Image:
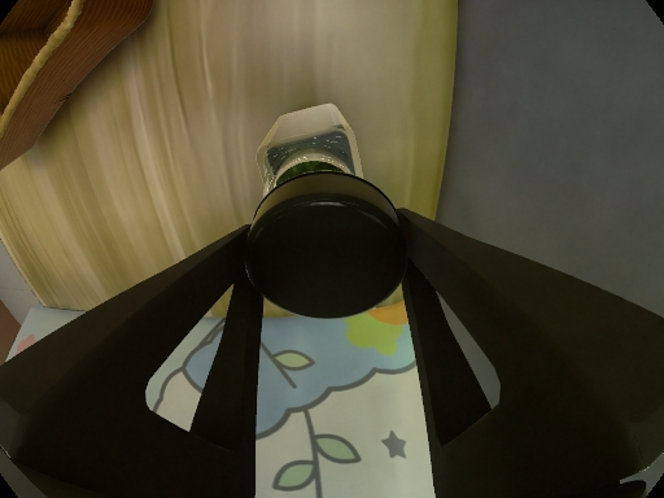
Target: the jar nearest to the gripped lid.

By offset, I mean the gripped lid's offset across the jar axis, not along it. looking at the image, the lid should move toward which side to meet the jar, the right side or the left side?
the left side
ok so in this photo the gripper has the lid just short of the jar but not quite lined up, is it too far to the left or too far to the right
too far to the right
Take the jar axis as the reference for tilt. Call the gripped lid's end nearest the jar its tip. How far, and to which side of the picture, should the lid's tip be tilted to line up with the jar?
3° to the left
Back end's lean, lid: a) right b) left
b
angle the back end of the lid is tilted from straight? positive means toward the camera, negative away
-2°
